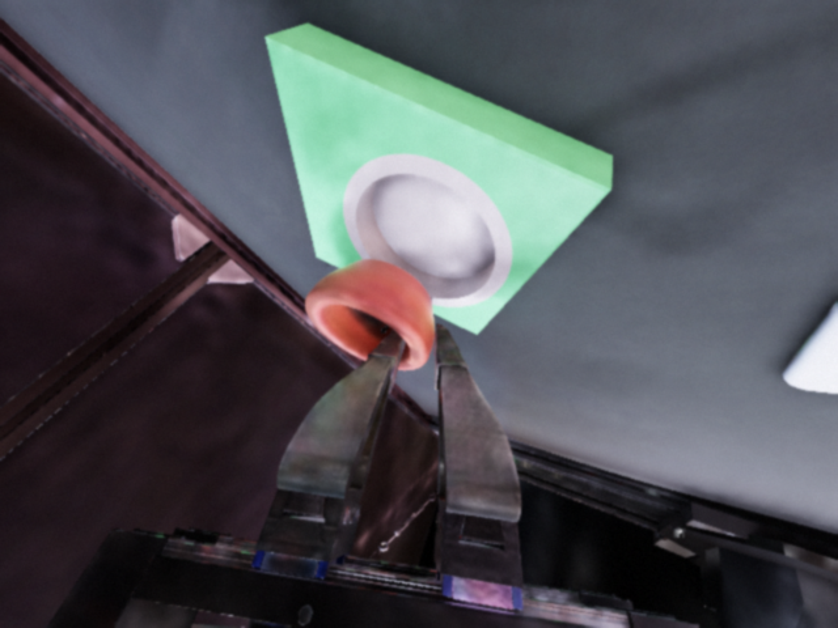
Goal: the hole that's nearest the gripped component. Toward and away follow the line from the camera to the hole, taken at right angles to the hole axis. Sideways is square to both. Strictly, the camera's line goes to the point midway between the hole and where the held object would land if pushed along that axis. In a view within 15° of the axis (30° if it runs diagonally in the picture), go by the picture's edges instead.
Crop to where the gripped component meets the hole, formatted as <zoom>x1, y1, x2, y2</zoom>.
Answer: <zoom>250, 90, 550, 390</zoom>
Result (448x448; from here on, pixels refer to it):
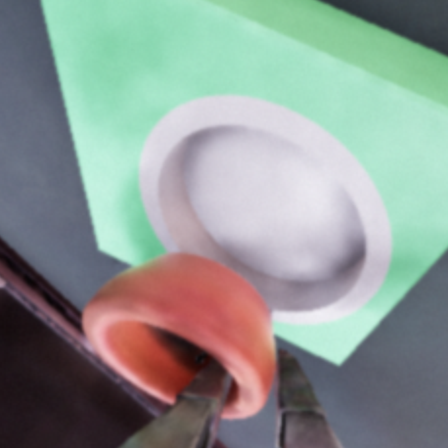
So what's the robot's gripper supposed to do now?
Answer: Tilt the gripped component's tail end 2° to the left, pivoting on its leading end. Move the gripped component 34.9 mm toward the viewer. Then guide it straight in.
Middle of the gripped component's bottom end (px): [208, 303]
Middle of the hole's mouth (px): [255, 237]
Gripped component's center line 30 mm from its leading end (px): [173, 366]
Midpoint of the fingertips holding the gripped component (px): [258, 353]
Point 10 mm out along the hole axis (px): [242, 257]
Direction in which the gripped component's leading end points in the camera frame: [0.35, -0.77, 0.53]
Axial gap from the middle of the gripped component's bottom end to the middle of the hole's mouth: 10.0 mm
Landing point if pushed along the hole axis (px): [219, 286]
